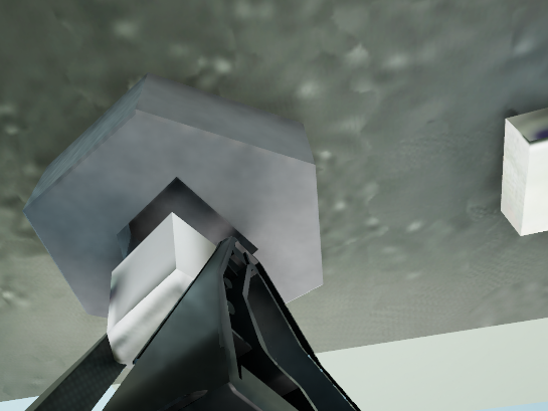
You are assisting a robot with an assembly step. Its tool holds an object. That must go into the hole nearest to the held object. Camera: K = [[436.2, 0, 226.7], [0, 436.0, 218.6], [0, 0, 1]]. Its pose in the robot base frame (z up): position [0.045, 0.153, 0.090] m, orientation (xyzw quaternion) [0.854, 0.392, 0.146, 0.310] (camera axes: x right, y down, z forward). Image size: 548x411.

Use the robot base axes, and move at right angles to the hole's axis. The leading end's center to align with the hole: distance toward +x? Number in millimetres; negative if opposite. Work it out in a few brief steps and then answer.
Move to the right ≈ 0.4 mm, along [0.75, 0.67, 0.00]
Move away from the viewer ≈ 0.0 mm, along [0.67, -0.75, 0.00]
x: 0.4 × 0.75 + 0.0 × 0.67 = 0.3 mm
Answer: 0.3
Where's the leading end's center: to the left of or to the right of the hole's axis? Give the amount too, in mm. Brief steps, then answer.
Leading end at (179,282), hole at (184,251)
Gap along the axis ≈ 12.6 mm
Pushed straight in, it lands at (183,251)
Its miss has a component of 1.2 px to the left
Scale that way ≈ 3.25 px/mm
Offset = 1.2 / 3.25 = 0.4 mm
Answer: 0.4 mm left
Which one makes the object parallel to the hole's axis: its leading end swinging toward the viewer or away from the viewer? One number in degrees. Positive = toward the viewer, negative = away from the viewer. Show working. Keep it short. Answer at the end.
Leading end at (179,282)
10 mm back along its center line: (182,309)
If it were straight, that would be at (177,310)
The difference has a component of 0.9 px toward the viewer
At about 2.34 px/mm, that's 0.9 / 2.34 = 0.4 mm
Its rear end leans asin(0.4 / 10) = 2° that way, so its leading end points away from the viewer
Answer: 2
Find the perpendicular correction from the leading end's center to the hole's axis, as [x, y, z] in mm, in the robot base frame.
[0.3, 0.3, 0.0]
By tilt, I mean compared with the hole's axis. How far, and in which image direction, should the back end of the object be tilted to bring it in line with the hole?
8° to the left
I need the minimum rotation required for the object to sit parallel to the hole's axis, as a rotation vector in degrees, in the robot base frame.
[7, -4, 0]
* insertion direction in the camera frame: [-0.01, -0.64, 0.77]
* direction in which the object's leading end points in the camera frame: [-0.15, -0.62, 0.77]
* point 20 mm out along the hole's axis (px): (179,302)
